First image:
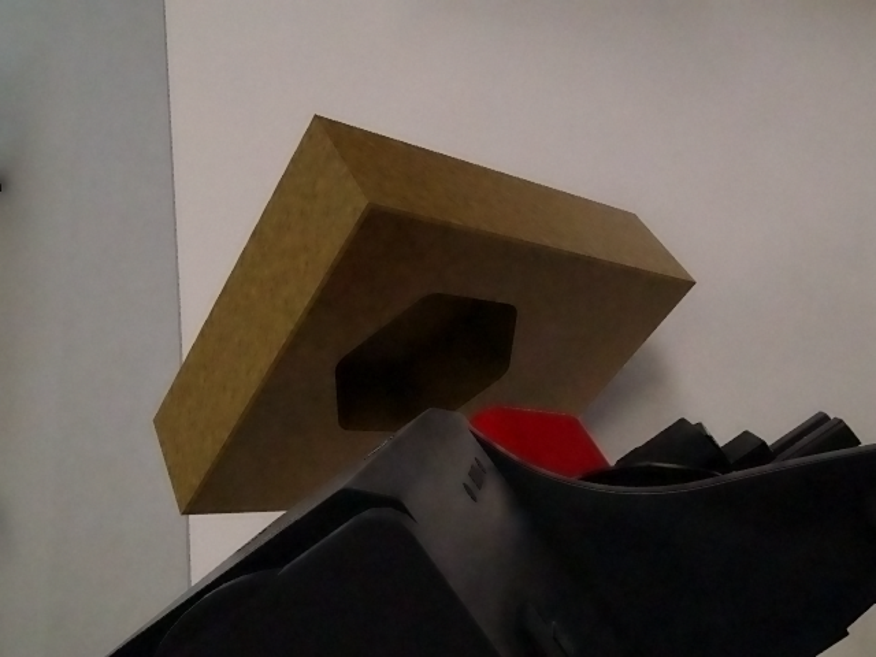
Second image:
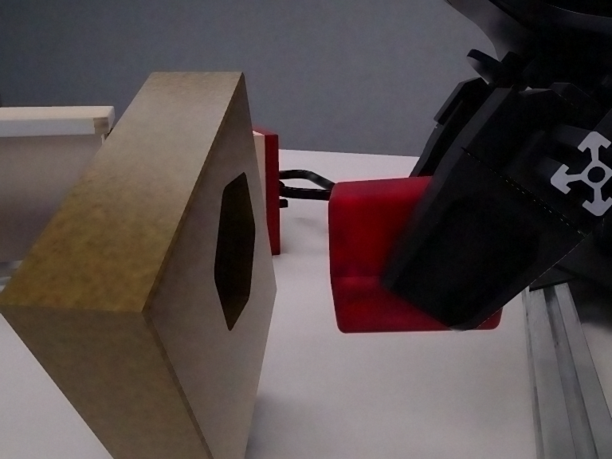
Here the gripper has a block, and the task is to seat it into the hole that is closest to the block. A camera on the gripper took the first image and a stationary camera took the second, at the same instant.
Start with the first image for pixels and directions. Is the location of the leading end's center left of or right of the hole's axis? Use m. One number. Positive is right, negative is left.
0.000
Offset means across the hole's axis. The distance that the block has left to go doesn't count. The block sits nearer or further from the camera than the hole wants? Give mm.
Further, 1 mm.
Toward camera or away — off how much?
1 mm away from the camera.
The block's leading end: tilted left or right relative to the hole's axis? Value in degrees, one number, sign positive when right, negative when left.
0
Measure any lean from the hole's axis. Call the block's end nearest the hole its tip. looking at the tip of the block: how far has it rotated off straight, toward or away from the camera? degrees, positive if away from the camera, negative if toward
+5°
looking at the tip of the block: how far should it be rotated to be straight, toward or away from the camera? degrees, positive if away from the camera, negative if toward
-5°
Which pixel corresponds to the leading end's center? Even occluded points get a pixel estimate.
(485, 473)
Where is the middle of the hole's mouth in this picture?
(427, 368)
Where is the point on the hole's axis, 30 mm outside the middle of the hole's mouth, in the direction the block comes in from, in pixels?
(490, 478)
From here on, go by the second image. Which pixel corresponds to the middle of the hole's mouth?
(237, 249)
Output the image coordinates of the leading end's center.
(334, 256)
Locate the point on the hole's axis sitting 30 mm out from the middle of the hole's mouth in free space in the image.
(341, 253)
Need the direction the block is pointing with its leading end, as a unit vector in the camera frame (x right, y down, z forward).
[-0.99, 0.05, 0.13]
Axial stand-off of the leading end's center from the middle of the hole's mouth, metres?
0.028 m
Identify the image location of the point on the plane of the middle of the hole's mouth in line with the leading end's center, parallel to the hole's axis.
(237, 252)
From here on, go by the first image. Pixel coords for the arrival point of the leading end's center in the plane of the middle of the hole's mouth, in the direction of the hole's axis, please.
(427, 371)
